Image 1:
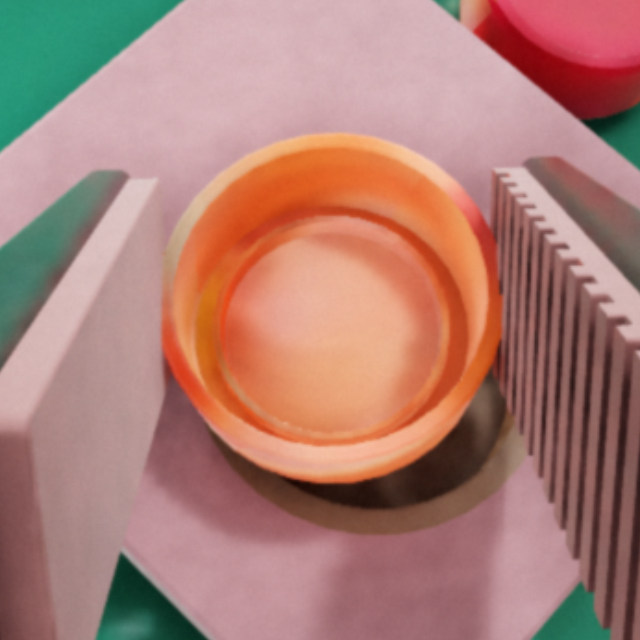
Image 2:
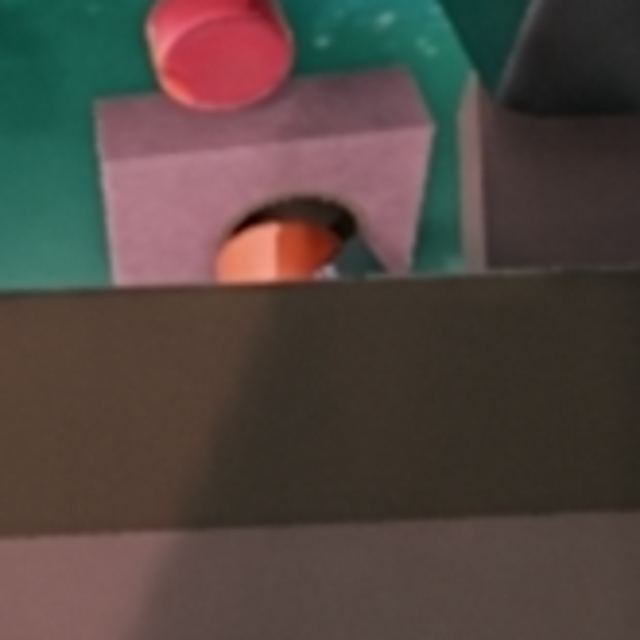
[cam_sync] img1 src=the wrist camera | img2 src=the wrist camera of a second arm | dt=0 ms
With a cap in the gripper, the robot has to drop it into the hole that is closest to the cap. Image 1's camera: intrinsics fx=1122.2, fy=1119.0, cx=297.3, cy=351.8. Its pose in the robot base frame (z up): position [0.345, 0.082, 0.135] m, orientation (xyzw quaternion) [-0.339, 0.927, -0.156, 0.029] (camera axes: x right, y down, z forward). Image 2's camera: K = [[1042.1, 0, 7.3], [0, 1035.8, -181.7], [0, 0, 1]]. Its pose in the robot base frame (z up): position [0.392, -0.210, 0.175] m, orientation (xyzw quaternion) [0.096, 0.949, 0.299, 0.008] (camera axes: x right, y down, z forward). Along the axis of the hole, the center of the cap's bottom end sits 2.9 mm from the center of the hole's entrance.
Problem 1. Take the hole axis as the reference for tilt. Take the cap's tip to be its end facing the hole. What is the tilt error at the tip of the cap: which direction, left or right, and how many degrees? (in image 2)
Right, 2°
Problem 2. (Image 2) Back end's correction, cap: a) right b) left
a
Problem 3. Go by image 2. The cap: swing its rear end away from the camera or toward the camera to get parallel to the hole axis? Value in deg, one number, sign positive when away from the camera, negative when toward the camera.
-2
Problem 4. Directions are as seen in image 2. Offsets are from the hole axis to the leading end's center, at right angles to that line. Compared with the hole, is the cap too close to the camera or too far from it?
Too far
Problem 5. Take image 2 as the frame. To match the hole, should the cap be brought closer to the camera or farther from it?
Closer
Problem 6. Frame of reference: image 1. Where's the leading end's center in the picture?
[331, 335]
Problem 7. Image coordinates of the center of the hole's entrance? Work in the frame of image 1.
[372, 353]
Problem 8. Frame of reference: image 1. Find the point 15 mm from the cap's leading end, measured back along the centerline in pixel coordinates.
[335, 285]
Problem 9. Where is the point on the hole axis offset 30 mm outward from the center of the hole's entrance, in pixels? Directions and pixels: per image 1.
[415, 242]
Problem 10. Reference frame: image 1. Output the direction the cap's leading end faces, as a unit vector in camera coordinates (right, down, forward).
[0.00, 0.30, 0.95]
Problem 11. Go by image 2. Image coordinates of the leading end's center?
[279, 255]
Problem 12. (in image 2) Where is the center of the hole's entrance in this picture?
[293, 237]
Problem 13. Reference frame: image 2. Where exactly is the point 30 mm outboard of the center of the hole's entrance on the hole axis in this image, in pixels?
[327, 351]
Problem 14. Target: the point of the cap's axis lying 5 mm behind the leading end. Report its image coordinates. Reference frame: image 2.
[284, 273]
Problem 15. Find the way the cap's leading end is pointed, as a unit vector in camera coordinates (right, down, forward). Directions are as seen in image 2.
[-0.02, -0.61, 0.79]
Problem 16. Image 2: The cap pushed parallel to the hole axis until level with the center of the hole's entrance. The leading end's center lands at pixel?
[276, 244]
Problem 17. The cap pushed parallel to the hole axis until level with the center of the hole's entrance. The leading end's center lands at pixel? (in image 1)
[328, 344]
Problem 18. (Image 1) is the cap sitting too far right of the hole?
no
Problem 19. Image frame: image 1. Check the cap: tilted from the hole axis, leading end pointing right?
Yes
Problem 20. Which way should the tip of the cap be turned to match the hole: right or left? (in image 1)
Left
